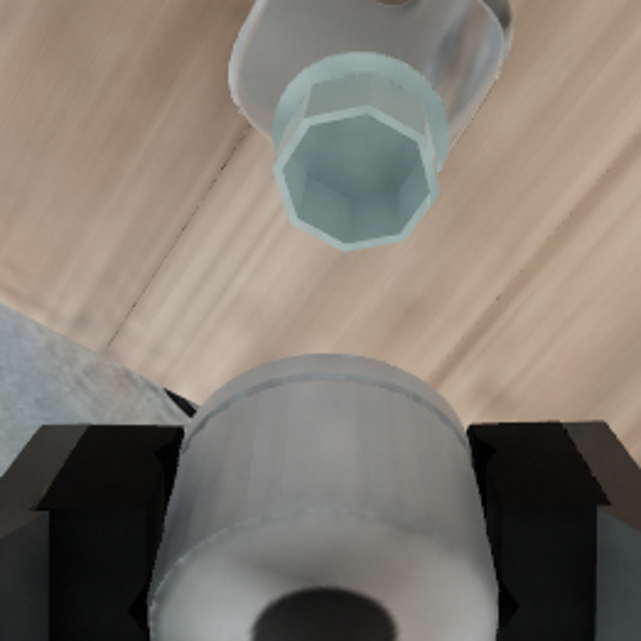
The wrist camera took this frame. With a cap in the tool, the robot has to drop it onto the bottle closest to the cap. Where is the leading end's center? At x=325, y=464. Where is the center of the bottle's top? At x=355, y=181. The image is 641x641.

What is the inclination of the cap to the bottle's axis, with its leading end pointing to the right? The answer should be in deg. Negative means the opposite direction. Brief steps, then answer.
Leading end at x=325, y=464
10 mm back along its center line: x=324, y=554
If it were straight, that would be at x=317, y=552
The difference has a component of 7.8 px to the right
At about 10.32 px/mm, that's 7.8 / 10.32 = 0.8 mm
Its back end leans asin(0.8 / 10) = 5° that way, so its leading end points to the left
Answer: -5
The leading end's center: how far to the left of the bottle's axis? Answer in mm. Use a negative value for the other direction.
0.4
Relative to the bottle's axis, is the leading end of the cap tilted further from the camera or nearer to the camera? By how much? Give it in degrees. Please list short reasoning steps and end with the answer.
If it were straight, the cap would be seen about 49° from end-on
It's seen about 50° from end-on
Its back end leans 50 - 49 = 1° further from the camera, so its leading end points nearer to the camera
Answer: nearer, 1°
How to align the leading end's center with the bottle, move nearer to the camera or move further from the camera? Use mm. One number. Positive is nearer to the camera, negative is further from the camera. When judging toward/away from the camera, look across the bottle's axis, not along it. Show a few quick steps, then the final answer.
Leading end at x=325, y=464, bottle at x=355, y=181
Gap along the axis ≈ 41.1 mm
Pushed straight on, it lands at x=347, y=246
Its miss has a component of 64.8 px further from the camera
Scale that way ≈ 5.46 px/mm
Offset = 64.8 / 5.46 = 11.9 mm
Answer: 11.9
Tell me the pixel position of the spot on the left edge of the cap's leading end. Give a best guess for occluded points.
x=180, y=458
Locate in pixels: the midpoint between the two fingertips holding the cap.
x=326, y=480
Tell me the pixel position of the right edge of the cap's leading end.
x=468, y=470
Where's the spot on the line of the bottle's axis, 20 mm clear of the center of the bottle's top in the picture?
x=348, y=258
